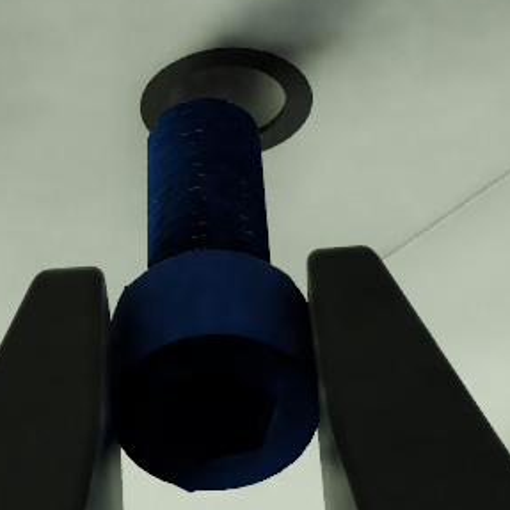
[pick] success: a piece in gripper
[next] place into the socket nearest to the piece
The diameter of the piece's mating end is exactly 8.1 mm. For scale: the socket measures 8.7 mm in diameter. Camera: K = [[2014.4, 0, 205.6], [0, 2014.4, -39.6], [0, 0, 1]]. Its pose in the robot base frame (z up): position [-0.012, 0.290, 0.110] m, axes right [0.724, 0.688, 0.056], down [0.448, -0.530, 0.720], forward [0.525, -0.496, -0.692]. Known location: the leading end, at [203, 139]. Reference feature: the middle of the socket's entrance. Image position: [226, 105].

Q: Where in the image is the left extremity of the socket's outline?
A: [166, 109]
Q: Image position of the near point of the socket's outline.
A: [223, 65]
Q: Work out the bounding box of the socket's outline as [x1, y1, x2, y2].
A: [167, 66, 285, 142]
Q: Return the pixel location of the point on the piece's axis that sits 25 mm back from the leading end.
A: [213, 377]
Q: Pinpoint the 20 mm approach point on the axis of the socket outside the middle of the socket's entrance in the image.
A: [245, 334]
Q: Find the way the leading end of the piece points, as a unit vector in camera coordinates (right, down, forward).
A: [-0.03, -0.50, 0.87]
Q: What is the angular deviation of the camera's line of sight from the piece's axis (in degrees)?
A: 35 degrees
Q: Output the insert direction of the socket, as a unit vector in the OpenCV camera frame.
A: [-0.06, -0.72, 0.69]
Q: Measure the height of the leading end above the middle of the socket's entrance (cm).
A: 0.5 cm
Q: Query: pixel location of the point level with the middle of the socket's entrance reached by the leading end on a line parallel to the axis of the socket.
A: [200, 88]
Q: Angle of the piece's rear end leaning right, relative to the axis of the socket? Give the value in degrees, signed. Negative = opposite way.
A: -1
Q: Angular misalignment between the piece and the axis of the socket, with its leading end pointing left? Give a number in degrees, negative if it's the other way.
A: -1
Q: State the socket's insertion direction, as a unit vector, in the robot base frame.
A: [0.00, 0.00, -1.00]
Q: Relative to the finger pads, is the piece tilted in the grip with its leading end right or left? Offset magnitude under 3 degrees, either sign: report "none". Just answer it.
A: none
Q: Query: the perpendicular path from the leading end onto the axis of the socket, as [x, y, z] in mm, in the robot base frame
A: [2.8, -0.1, 0.0]
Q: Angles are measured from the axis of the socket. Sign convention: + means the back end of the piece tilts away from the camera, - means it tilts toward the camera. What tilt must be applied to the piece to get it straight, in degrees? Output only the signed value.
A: +16
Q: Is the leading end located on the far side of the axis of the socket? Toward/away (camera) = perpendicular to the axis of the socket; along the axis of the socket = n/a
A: No
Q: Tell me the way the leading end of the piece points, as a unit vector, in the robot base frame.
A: [0.21, -0.18, -0.96]
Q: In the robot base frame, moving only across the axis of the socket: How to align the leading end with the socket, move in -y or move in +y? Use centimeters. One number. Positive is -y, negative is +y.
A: 0.0
